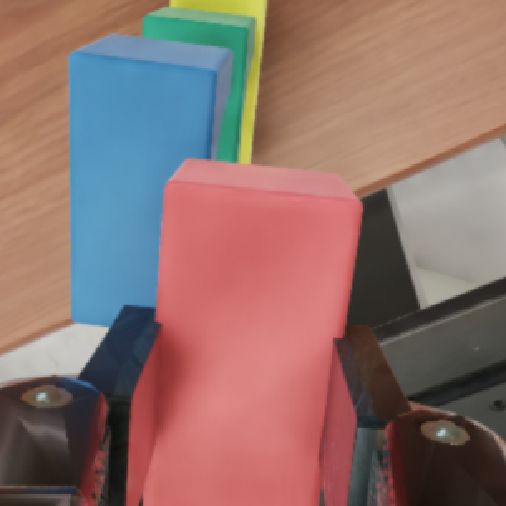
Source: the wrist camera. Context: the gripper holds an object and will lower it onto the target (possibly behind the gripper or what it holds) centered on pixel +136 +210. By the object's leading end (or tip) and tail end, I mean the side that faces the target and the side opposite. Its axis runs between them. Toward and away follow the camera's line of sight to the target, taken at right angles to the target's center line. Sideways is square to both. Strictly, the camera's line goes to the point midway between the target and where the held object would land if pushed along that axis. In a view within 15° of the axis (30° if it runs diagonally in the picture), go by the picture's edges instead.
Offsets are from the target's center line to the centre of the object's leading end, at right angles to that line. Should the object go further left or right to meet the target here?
left
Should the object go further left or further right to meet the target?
left
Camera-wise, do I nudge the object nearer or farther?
nearer
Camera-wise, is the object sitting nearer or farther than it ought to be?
farther
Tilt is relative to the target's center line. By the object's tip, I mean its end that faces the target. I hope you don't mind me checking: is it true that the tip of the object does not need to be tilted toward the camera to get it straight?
No
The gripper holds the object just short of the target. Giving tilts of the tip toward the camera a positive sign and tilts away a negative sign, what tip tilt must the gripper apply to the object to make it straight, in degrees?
+10.9°
